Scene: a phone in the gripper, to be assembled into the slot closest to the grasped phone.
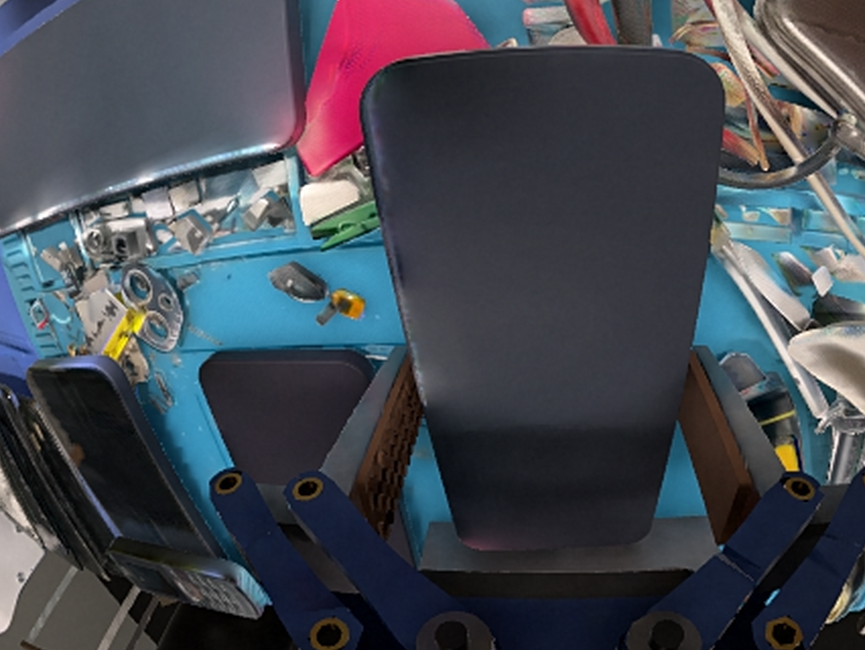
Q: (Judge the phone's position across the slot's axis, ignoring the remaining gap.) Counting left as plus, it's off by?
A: 14 mm
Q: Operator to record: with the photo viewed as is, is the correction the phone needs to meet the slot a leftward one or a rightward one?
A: Rightward
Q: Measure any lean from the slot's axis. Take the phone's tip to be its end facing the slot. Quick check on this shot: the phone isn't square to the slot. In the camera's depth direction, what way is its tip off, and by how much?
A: Away from the camera, 9°
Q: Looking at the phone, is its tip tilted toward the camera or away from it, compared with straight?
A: away
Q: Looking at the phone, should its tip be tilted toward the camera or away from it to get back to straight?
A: toward
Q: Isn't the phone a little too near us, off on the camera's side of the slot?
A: No
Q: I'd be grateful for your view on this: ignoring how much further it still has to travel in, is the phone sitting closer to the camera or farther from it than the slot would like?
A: farther
